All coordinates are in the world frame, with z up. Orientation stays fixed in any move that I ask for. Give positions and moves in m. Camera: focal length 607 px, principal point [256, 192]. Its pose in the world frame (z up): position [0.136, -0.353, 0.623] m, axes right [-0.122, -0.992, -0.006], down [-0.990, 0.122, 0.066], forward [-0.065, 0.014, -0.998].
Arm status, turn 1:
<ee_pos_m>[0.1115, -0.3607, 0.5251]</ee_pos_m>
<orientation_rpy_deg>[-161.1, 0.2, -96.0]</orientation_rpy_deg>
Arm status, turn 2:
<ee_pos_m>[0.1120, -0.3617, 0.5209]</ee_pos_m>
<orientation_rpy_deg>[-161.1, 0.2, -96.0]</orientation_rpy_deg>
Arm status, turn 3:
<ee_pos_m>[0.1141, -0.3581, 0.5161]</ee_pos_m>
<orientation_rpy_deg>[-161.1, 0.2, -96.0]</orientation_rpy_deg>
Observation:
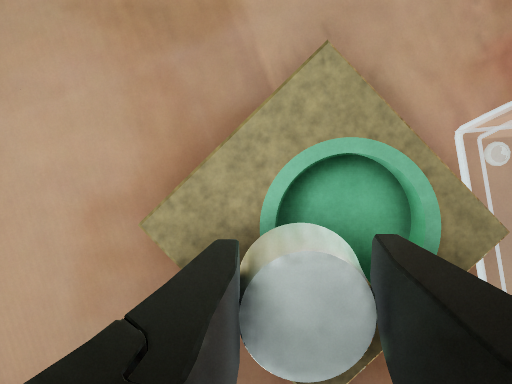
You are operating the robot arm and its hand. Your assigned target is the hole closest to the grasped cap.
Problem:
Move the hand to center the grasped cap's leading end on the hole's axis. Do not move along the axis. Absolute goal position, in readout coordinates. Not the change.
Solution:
[0.1226, -0.3691, 0.5161]

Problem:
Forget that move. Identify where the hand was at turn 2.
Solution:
[0.1120, -0.3617, 0.5209]

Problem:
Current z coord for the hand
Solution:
0.5161 m

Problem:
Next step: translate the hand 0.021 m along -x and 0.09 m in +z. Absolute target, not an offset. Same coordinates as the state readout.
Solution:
[0.0931, -0.3581, 0.6061]
